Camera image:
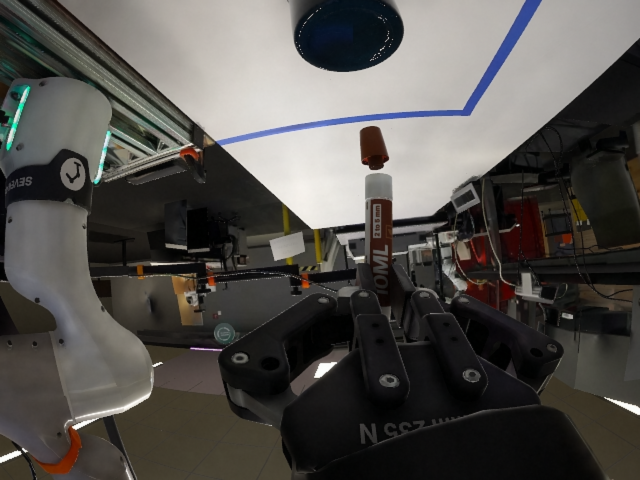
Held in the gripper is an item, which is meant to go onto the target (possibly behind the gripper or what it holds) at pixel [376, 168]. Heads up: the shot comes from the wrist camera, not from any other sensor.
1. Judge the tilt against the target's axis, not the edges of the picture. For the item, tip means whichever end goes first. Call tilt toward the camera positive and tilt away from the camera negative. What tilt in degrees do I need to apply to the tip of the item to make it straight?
+2.8°

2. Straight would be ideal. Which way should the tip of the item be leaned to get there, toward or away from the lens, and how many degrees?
Toward the lens, 2.8°

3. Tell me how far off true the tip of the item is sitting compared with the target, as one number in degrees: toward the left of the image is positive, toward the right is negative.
-7.8°

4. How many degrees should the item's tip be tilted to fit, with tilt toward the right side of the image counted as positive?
-7.8°
